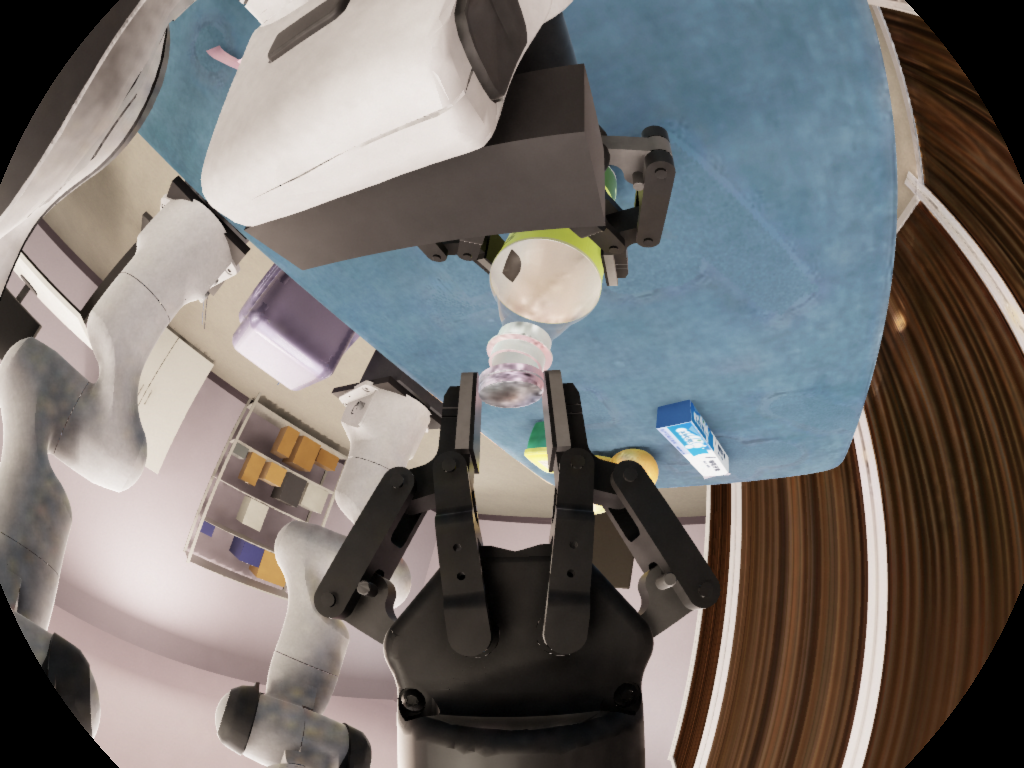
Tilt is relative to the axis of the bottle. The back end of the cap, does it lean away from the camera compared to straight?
Yes
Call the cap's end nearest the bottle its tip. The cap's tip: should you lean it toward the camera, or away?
away
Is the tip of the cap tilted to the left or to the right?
The tip is tilted to the left.
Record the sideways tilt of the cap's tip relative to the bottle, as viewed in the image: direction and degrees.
Left, 15°
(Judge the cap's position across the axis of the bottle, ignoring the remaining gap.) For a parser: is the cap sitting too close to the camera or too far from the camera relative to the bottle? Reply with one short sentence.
It is too close to the camera.
